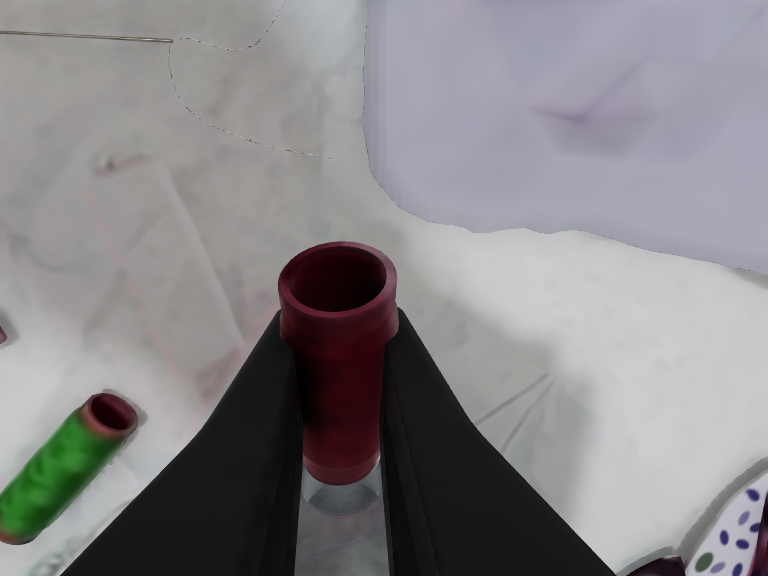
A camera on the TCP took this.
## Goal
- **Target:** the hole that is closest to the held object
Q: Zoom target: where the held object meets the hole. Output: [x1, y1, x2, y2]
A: [80, 90, 500, 510]
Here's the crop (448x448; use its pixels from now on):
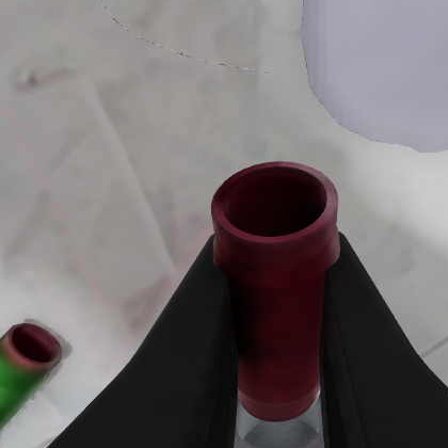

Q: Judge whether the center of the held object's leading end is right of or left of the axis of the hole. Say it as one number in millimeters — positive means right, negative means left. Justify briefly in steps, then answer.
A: Leading end at (280, 388), hole at (280, 414)
Gap along the axis ≈ 6.2 mm
Pushed straight in, it lands at (280, 404)
Its miss has a component of 0.6 px left
Scale that way ≈ 5.31 px/mm
Offset = 0.6 / 5.31 = 0.1 mm
=> -0.1

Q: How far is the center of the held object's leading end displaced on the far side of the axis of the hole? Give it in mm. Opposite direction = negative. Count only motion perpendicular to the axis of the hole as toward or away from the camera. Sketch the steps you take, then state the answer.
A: Leading end at (280, 388), hole at (280, 414)
Gap along the axis ≈ 6.2 mm
Pushed straight in, it lands at (280, 404)
Its miss has a component of 10.4 px away from the camera
Scale that way ≈ 4.99 px/mm
Offset = 10.4 / 4.99 = 2.1 mm
=> 2.1

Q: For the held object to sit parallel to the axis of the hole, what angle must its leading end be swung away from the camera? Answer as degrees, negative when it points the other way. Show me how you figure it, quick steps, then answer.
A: If it were straight, the held object would be seen about 27° from end-on
It's seen about 22° from end-on
Its back end leans 27 - 22 = 5° towards the camera, so its leading end points away from the camera
=> -5

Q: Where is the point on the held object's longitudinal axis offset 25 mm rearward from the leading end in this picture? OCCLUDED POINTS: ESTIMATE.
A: (278, 326)
